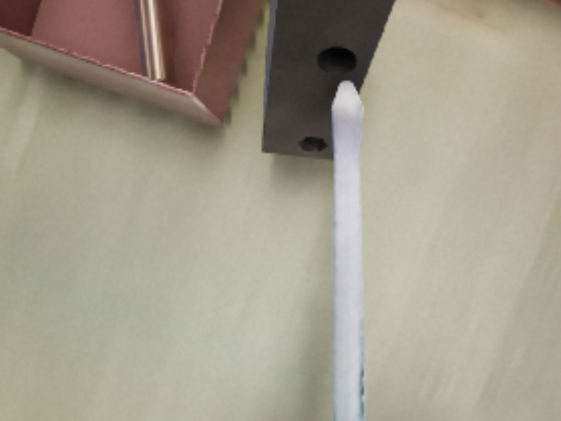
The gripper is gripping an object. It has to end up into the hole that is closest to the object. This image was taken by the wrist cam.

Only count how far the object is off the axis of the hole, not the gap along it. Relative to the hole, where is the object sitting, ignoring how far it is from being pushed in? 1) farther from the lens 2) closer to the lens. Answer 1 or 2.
1
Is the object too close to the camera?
No.
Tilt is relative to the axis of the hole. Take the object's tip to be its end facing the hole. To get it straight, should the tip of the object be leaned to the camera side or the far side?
Lean it 4° to the camera side.
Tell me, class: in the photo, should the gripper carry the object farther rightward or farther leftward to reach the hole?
It should carry it farther leftward.
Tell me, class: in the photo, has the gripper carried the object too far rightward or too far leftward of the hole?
It has carried it too far rightward.
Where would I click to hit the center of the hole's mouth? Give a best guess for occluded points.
(336, 61)
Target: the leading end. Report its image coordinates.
(346, 85)
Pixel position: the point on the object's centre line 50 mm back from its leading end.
(347, 251)
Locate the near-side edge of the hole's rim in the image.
(336, 46)
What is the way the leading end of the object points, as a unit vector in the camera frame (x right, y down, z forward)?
[-0.01, -0.95, 0.32]
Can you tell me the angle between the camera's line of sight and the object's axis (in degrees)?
49 degrees
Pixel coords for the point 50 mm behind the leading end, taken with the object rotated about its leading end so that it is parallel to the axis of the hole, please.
(347, 256)
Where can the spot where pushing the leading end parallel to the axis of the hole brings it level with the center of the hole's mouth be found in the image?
(346, 78)
